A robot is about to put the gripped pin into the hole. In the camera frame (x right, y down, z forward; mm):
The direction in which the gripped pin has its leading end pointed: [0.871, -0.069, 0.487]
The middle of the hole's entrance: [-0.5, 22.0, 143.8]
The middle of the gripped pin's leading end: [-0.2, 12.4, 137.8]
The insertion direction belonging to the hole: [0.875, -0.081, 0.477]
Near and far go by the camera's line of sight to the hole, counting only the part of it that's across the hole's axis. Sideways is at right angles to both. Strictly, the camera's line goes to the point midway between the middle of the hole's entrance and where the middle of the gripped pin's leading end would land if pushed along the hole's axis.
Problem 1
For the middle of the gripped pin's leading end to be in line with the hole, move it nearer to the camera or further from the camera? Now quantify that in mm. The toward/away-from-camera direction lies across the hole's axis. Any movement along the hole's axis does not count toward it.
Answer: 7.1 mm further
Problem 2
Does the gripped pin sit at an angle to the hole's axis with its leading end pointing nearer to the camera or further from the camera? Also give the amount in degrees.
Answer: 1 degree further
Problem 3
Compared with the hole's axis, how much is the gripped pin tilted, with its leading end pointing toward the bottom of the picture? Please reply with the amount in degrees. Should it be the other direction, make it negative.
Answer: +1
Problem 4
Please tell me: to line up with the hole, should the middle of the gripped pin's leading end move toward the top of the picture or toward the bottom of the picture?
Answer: down
